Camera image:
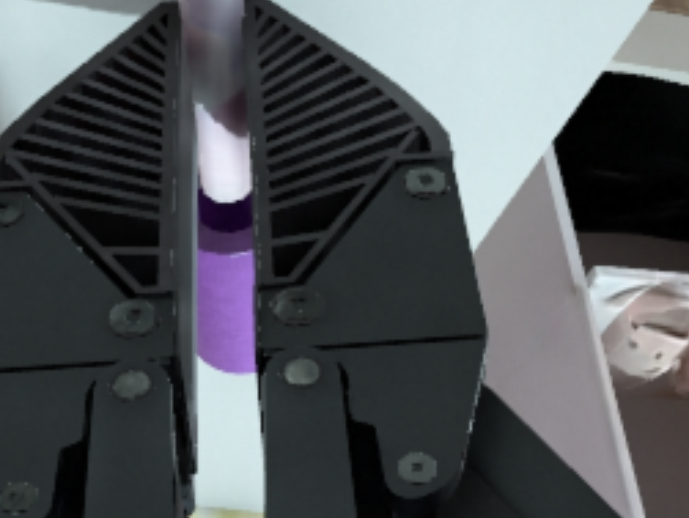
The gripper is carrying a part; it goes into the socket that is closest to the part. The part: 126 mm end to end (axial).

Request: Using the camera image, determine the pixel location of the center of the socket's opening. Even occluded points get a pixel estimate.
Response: (229, 203)
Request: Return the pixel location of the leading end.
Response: (228, 188)
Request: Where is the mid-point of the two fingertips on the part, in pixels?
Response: (218, 76)
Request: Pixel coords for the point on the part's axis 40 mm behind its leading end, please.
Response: (213, 26)
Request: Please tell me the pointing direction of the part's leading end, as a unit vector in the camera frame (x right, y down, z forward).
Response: [0.00, 0.57, 0.82]
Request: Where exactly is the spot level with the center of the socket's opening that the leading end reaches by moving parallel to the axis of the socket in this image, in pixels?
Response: (228, 191)
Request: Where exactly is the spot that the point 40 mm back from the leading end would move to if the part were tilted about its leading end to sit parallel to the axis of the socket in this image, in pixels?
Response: (210, 25)
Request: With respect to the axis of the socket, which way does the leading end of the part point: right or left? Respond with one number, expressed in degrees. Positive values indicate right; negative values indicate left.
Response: -1
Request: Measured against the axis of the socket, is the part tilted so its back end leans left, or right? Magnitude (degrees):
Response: right, 1 degree
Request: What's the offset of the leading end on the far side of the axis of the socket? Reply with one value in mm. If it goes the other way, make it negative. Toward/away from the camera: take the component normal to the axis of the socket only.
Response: 2.6
